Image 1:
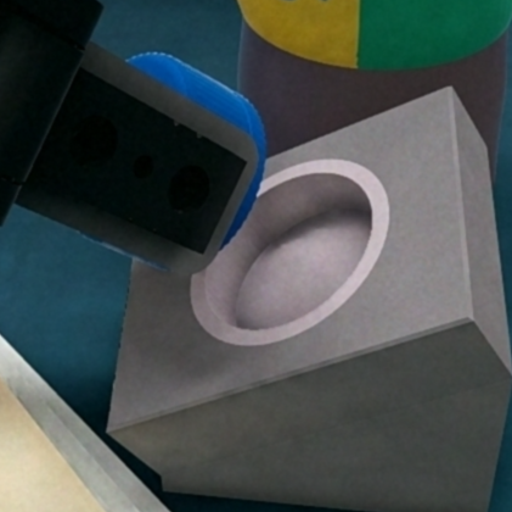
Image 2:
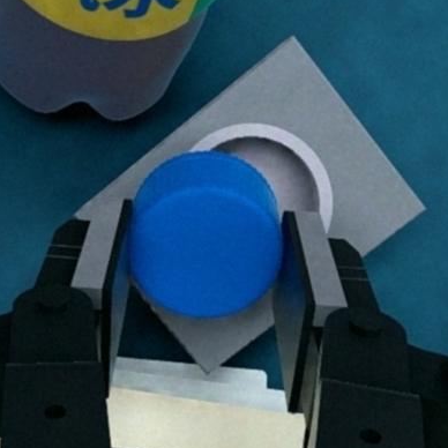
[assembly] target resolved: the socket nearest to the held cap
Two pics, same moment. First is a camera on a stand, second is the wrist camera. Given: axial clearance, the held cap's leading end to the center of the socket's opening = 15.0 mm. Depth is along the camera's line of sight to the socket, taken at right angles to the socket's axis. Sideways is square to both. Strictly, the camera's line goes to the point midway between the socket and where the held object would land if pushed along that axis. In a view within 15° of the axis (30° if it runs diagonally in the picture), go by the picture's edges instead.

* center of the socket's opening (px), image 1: [285, 248]
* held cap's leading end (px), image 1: [196, 180]
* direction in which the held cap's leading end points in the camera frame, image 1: [0.65, 0.26, 0.71]
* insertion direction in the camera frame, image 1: [0.49, 0.55, 0.67]
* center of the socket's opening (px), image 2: [249, 206]
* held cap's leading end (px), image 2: [204, 217]
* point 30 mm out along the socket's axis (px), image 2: [259, 227]
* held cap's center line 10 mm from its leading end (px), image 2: [205, 240]
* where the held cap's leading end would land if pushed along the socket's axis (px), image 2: [204, 208]
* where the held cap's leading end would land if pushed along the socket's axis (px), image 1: [244, 236]

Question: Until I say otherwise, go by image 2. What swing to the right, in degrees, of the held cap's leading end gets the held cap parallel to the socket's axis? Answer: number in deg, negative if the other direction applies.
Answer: 0

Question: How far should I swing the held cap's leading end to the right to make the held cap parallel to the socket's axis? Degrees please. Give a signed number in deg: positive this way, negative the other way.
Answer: 0

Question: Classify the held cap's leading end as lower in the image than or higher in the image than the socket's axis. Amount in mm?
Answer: 0.4 mm lower

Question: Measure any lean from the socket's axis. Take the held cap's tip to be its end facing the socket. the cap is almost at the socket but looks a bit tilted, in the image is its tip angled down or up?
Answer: its tip is angled up.

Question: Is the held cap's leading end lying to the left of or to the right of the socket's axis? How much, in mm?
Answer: 10.5 mm left

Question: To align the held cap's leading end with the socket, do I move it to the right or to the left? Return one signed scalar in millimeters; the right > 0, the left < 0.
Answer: +10.5
